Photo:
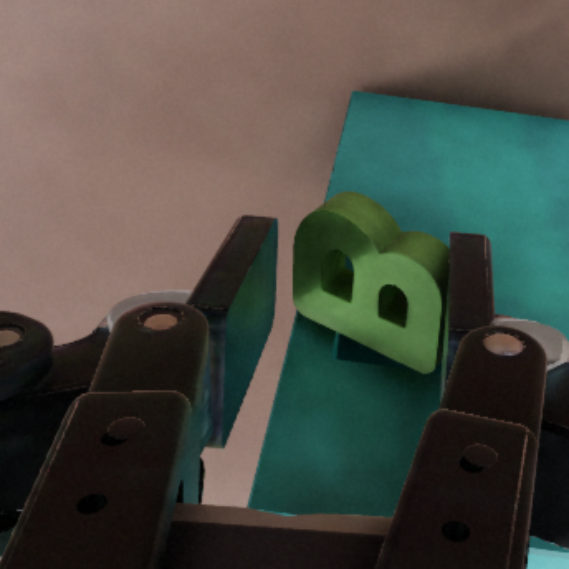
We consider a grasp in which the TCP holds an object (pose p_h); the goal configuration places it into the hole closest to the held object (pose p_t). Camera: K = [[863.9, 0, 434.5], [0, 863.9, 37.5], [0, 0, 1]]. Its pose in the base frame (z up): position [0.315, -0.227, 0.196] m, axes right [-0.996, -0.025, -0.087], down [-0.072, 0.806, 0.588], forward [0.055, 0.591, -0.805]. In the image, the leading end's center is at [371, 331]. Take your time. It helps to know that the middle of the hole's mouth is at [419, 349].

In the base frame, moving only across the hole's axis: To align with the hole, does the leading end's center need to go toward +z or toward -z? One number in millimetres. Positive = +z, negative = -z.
0
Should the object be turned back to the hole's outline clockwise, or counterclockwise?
counterclockwise
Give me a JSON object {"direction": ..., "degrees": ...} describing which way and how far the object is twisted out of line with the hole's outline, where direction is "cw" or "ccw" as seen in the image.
{"direction": "cw", "degrees": 25}
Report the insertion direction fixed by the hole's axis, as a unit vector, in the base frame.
[0.08, 1.00, 0.00]
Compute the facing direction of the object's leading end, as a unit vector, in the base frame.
[0.06, 0.96, 0.26]
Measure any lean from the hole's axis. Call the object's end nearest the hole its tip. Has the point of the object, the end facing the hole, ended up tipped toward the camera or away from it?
Toward the camera
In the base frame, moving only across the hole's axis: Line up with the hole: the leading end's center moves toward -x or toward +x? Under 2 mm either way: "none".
-x
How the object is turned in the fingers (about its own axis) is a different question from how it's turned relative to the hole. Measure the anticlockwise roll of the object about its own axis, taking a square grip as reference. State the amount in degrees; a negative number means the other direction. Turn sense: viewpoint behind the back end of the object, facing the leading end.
-27
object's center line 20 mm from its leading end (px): [380, 240]
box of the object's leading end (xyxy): [293, 289, 452, 378]
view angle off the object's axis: 49°
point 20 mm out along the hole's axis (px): [430, 281]
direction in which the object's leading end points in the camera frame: [-0.11, 0.92, 0.37]
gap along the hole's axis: 4 mm
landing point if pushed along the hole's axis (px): [370, 342]
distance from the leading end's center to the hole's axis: 9 mm
